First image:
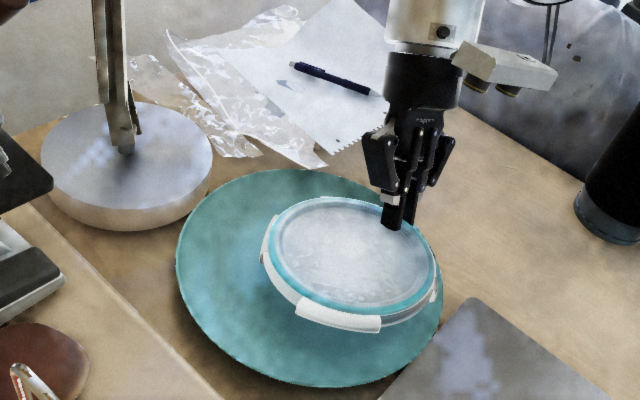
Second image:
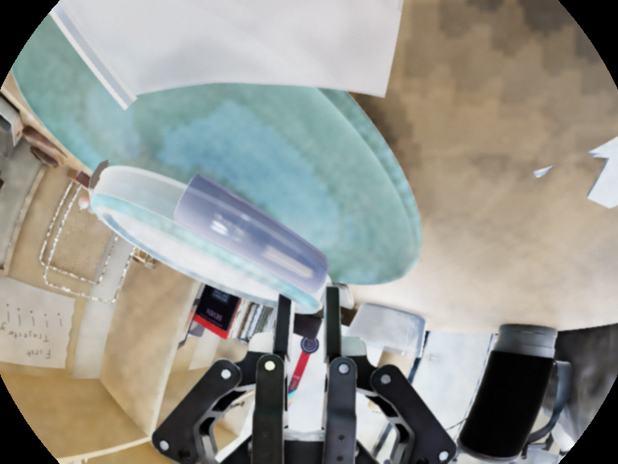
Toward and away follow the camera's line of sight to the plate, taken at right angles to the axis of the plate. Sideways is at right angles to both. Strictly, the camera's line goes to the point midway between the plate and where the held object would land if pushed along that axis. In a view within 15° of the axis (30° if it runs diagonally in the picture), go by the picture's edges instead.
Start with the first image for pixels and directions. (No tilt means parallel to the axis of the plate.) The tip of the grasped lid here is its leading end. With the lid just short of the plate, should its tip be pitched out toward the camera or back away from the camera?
Back away from the camera
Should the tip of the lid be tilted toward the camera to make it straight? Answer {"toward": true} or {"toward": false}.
{"toward": false}
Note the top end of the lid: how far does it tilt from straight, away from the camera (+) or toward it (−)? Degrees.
7°
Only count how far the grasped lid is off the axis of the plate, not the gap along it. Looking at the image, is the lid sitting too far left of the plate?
No
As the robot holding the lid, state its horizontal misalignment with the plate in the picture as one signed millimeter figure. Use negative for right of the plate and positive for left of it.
-30.3 mm
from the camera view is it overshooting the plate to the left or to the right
to the right
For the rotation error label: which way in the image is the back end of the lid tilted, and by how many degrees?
Left, 3°
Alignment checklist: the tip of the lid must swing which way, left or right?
left
